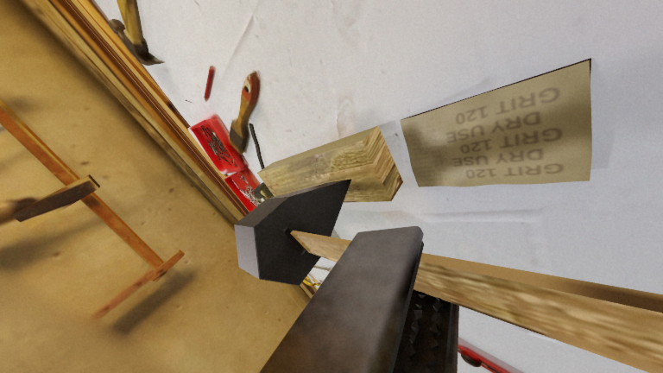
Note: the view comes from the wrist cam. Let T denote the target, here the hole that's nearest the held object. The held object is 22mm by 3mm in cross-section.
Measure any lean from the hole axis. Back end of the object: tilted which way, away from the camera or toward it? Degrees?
Toward the camera, 10°
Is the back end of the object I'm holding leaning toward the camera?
Yes.
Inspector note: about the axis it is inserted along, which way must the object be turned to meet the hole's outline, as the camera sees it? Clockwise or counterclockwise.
clockwise
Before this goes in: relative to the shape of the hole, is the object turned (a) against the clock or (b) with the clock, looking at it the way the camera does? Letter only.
a
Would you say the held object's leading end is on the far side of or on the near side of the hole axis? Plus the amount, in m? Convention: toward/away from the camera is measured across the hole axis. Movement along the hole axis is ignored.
Far side, 0.0016 m
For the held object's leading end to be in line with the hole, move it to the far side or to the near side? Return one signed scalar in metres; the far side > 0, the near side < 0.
-0.0016
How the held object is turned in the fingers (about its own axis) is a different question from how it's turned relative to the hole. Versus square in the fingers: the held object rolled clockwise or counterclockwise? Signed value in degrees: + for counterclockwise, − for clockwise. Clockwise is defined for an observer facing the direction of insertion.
8
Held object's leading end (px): (301, 241)
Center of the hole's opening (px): (294, 241)
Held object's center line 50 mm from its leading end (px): (339, 252)
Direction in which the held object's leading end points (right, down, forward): [-0.55, 0.12, 0.83]
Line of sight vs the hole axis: 34°
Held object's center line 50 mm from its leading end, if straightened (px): (351, 251)
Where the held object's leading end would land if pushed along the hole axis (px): (296, 240)
